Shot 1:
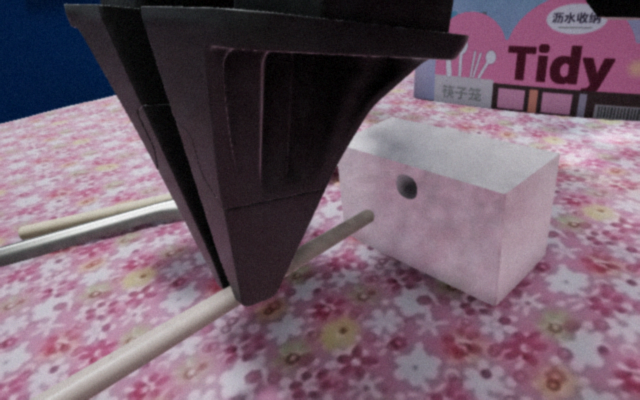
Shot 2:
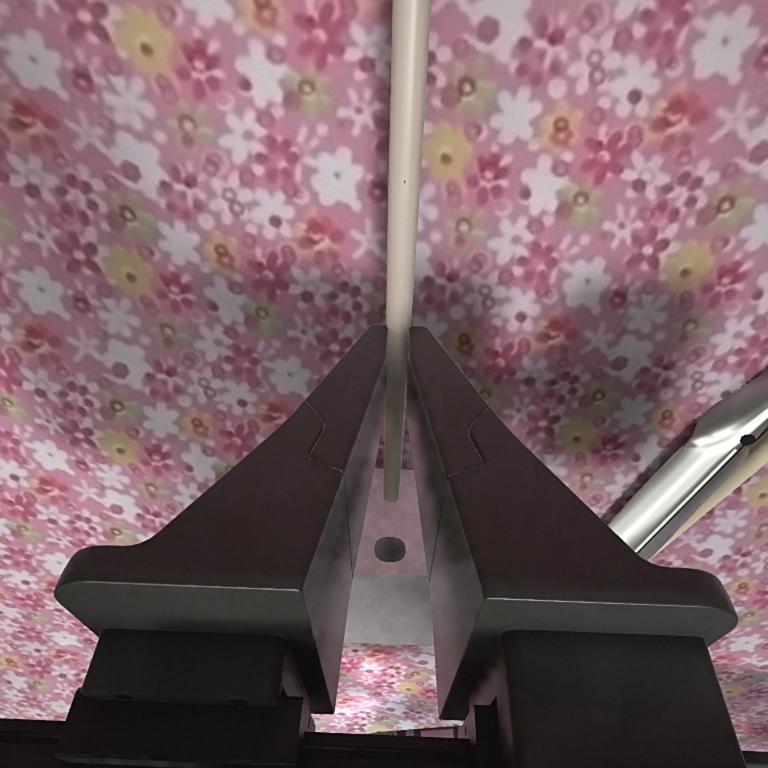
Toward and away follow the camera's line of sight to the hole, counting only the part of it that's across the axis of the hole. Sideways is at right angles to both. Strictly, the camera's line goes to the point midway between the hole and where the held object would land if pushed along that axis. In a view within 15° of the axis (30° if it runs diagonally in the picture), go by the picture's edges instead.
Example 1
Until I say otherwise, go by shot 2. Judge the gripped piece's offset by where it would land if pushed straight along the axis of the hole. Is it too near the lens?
No
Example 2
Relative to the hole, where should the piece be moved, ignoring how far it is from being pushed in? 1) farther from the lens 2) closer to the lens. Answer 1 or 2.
2
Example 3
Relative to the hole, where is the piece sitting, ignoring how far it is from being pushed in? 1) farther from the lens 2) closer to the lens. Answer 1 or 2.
1
